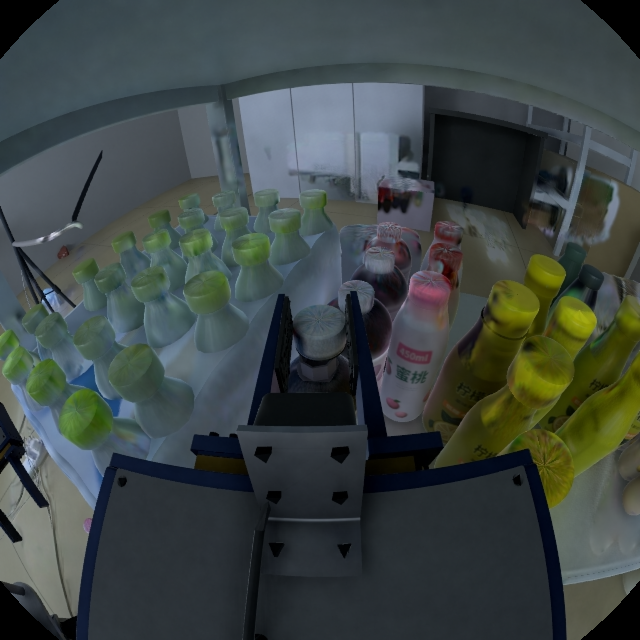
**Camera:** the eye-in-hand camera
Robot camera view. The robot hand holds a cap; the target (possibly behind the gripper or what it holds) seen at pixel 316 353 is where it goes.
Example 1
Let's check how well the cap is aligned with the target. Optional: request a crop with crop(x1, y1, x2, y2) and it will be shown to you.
crop(270, 300, 400, 430)
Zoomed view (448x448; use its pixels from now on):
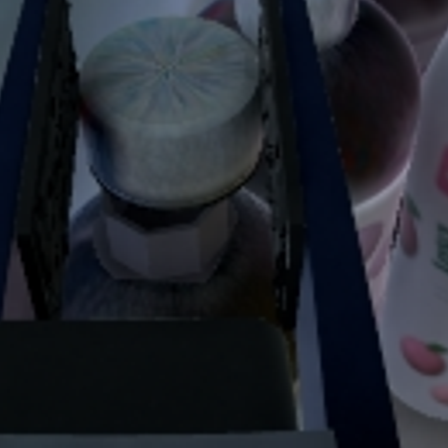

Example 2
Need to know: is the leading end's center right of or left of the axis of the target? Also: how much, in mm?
Right, 3 mm

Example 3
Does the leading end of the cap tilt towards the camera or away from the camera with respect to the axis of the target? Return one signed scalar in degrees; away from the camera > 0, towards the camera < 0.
0

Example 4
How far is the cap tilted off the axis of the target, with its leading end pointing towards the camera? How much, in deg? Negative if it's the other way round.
0

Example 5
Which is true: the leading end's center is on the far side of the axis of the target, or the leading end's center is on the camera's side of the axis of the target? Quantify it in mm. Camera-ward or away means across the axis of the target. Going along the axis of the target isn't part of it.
Camera's side, 10 mm

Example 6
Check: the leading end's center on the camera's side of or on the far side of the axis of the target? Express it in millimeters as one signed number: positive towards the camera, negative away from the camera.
10

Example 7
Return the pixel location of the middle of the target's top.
(161, 185)

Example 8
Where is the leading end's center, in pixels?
(174, 144)

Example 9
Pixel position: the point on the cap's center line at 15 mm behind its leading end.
(168, 83)

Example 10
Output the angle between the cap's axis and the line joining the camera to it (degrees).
44°

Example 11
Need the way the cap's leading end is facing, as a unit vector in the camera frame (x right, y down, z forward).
[0.07, 0.74, 0.67]

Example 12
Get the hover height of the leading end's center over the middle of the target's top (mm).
22 mm

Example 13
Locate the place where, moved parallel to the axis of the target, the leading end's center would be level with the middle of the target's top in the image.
(181, 220)

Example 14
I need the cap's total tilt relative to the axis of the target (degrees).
0°

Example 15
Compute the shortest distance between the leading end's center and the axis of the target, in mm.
10 mm
